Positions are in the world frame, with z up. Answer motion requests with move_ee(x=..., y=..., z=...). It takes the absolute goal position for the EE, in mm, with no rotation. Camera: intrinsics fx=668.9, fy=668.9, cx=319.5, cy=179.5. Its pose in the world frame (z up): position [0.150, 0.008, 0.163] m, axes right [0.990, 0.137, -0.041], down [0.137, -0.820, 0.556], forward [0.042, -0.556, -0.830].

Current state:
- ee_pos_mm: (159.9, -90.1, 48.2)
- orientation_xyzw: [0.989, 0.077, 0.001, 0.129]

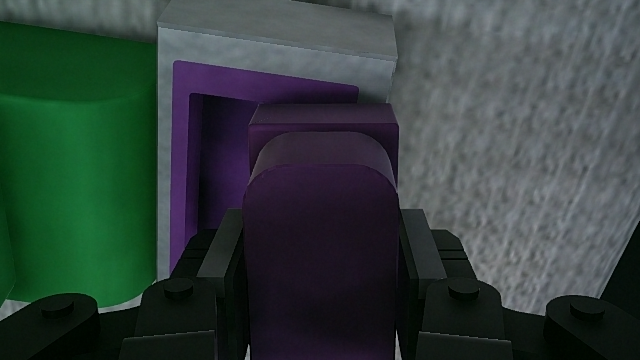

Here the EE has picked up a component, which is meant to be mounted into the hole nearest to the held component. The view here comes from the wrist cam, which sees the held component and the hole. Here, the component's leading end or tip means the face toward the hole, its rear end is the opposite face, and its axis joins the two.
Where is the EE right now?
(159.9, -90.1, 48.2)

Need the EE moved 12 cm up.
move_ee(x=159.9, y=-90.1, z=168.2)

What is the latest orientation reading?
[0.989, 0.077, 0.001, 0.129]

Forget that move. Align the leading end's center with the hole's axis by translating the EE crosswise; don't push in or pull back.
move_ee(x=141.3, y=-95.7, z=48.2)
